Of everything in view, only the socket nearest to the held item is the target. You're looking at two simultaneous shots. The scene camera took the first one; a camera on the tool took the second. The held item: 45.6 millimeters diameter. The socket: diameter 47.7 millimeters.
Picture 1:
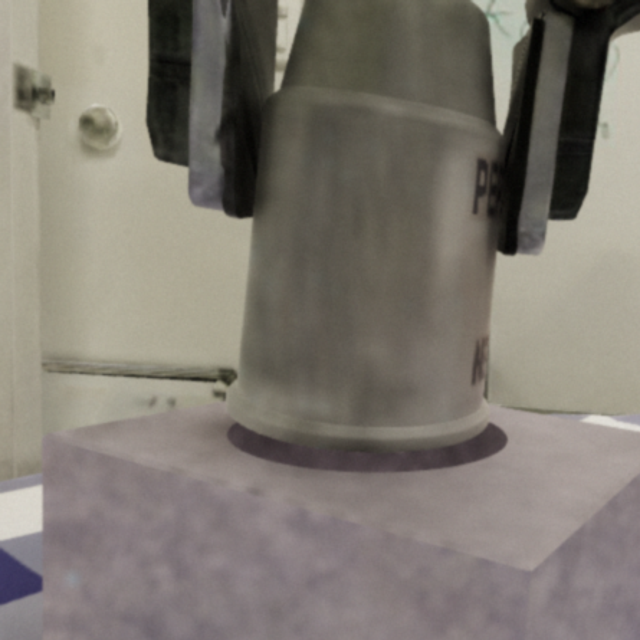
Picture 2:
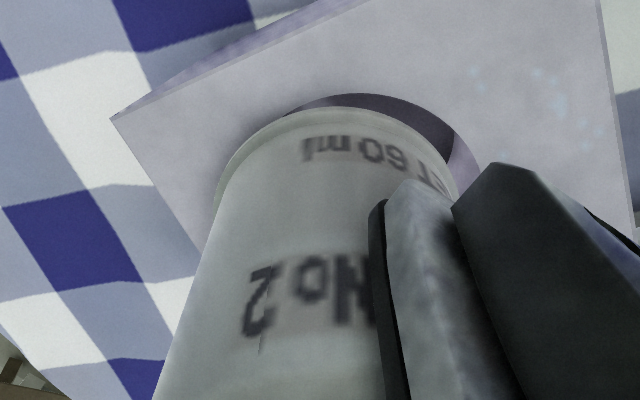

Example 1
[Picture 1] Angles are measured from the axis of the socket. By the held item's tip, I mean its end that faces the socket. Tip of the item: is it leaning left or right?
Left.

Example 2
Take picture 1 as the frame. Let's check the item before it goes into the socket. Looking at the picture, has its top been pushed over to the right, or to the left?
Right

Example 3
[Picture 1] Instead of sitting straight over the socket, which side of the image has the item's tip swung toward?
Left

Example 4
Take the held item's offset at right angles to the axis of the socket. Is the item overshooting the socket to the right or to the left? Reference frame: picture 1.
left

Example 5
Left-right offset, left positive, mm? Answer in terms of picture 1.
2.1 mm

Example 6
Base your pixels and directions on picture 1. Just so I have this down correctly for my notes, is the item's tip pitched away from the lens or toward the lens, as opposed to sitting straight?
Away

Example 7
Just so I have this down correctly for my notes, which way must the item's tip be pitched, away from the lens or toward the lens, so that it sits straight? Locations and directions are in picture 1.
Toward

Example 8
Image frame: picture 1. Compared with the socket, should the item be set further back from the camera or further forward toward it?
Further forward

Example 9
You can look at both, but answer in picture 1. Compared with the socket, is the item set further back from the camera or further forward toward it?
Further back
